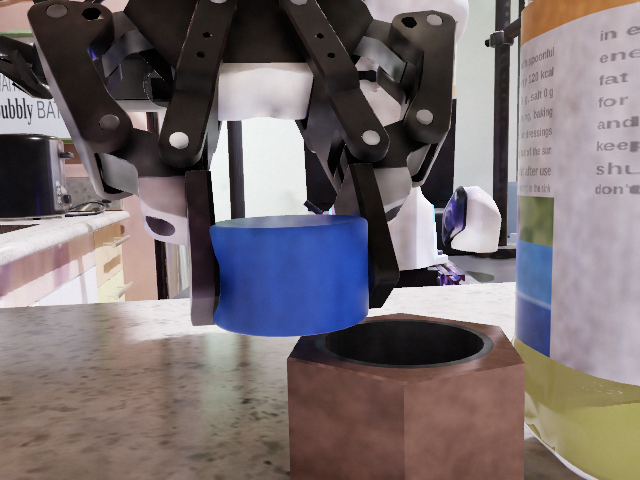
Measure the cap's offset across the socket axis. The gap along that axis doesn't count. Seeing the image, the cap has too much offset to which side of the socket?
The left
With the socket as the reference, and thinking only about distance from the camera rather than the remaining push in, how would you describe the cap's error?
Closer to the camera than the target
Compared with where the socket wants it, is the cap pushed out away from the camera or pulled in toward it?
Pulled in
